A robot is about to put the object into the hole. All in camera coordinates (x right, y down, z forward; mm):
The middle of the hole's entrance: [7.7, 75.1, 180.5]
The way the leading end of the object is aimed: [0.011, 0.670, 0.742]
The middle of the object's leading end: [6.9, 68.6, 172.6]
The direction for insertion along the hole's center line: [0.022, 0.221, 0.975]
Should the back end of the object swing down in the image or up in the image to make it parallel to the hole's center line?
Down
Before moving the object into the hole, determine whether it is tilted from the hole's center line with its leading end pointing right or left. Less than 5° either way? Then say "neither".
neither
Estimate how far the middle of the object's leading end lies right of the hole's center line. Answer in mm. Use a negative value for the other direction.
-0.6
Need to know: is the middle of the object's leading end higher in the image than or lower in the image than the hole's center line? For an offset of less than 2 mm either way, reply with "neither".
Higher
